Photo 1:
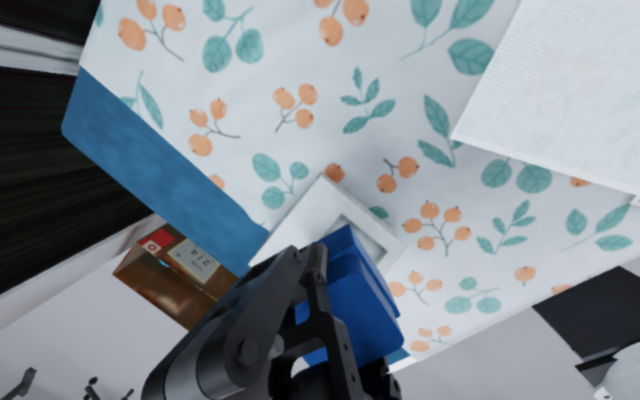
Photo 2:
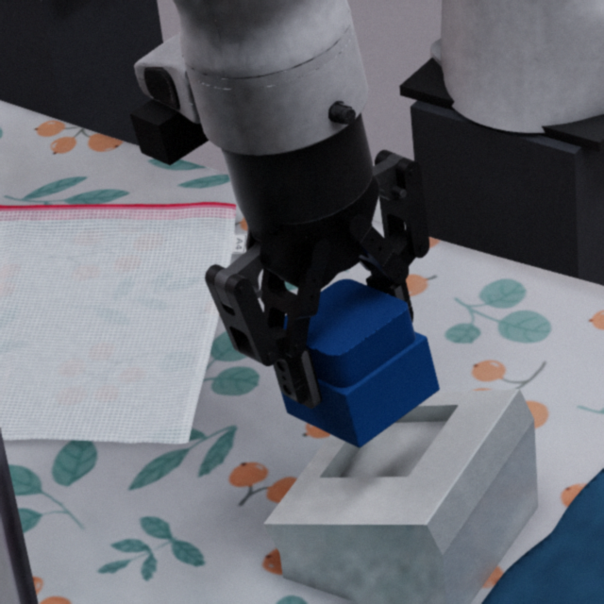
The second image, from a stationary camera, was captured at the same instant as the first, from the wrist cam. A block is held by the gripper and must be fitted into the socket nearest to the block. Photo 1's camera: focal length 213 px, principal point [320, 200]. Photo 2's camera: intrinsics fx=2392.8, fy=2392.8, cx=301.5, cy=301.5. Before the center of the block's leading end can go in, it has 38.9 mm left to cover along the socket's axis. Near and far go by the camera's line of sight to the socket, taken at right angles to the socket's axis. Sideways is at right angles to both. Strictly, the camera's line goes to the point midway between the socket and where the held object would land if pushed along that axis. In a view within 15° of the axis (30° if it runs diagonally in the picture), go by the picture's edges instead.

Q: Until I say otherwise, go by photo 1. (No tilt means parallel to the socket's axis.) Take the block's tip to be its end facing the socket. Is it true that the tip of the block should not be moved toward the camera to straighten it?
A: Yes
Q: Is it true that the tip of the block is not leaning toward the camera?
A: No
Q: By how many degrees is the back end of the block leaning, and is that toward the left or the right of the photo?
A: 9°, toward the left.
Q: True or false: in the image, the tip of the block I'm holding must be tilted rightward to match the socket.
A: False
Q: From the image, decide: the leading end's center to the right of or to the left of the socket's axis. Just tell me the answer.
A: Left
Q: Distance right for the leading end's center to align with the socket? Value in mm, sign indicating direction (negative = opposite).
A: 14.0
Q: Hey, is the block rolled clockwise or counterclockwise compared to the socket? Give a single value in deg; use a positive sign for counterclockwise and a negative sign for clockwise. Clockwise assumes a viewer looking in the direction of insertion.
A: -18
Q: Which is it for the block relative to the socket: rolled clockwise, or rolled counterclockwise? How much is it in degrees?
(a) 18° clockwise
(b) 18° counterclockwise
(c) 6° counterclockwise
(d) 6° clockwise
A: a
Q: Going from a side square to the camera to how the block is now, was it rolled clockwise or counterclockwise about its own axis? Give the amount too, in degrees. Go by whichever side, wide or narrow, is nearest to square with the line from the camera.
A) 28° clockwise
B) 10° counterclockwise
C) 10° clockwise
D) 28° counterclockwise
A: D
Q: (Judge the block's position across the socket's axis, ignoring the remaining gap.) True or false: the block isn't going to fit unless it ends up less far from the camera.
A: False
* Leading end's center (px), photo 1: [335, 271]
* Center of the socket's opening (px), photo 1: [345, 256]
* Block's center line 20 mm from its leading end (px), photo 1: [336, 286]
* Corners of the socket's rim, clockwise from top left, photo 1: [341, 212], [388, 251], [349, 298], [301, 261]
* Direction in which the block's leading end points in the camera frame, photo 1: [0.03, -0.26, 0.97]
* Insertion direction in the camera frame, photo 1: [-0.07, -0.07, 1.00]
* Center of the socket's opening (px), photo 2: [388, 441]
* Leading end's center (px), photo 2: [363, 402]
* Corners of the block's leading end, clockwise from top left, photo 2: [286, 413], [366, 356], [441, 390], [359, 449]
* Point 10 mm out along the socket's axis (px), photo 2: [381, 427]
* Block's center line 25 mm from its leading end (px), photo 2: [353, 366]
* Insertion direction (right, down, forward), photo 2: [0.42, 0.80, 0.43]
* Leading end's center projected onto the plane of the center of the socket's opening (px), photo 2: [391, 455]
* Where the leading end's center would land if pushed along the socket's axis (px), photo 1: [329, 255]
